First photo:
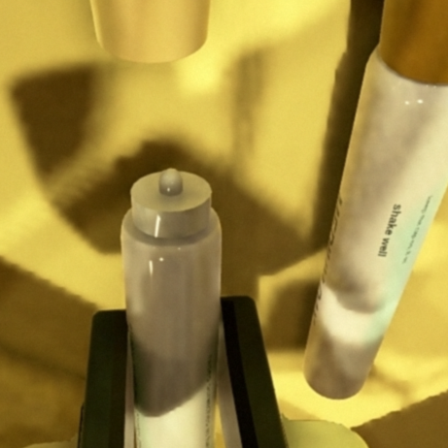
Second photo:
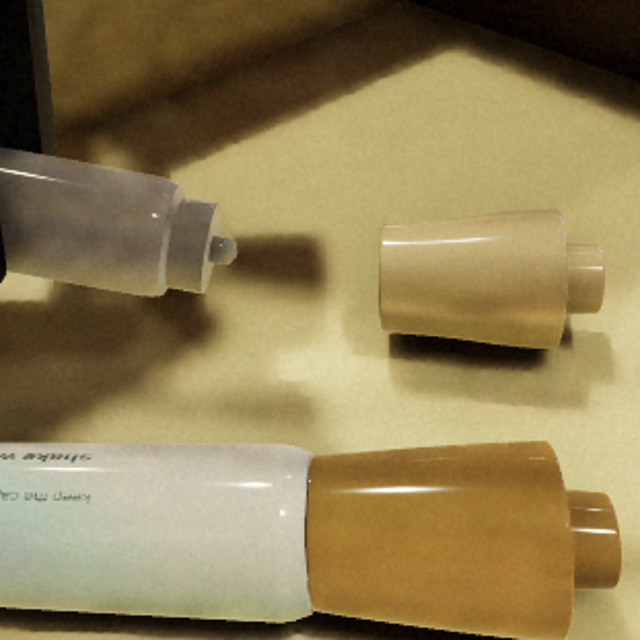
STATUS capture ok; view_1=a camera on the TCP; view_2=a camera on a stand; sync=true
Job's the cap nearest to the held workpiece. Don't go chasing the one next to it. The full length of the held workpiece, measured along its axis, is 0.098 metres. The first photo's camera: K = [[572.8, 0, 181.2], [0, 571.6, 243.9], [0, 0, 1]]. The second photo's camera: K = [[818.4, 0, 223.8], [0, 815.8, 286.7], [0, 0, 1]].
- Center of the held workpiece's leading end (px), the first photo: (170, 169)
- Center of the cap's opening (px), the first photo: (152, 34)
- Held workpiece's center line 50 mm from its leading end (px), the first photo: (175, 390)
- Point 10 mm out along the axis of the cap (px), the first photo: (154, 99)
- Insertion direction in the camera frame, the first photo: [0.01, -0.66, -0.75]
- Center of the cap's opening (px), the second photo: (382, 277)
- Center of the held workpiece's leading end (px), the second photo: (237, 253)
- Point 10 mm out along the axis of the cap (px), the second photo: (307, 277)
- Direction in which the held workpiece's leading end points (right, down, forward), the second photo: [0.98, 0.18, -0.10]
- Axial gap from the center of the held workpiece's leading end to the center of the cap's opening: 18.8 mm
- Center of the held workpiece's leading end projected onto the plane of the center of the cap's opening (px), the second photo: (380, 253)
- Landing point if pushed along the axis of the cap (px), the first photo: (169, 56)

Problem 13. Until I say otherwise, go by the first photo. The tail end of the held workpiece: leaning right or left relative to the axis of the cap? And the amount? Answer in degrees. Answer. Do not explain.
Right, 0.4°

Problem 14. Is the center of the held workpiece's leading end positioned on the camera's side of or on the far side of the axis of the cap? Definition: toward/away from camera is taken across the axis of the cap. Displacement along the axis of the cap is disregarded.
Camera's side

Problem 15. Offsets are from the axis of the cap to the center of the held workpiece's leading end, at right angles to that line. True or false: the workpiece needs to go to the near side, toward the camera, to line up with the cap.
False

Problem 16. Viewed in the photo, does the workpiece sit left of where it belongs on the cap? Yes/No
No

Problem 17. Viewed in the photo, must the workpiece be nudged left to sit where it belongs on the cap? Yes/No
Yes

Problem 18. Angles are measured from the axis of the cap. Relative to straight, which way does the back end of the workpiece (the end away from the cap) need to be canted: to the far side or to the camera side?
Far side
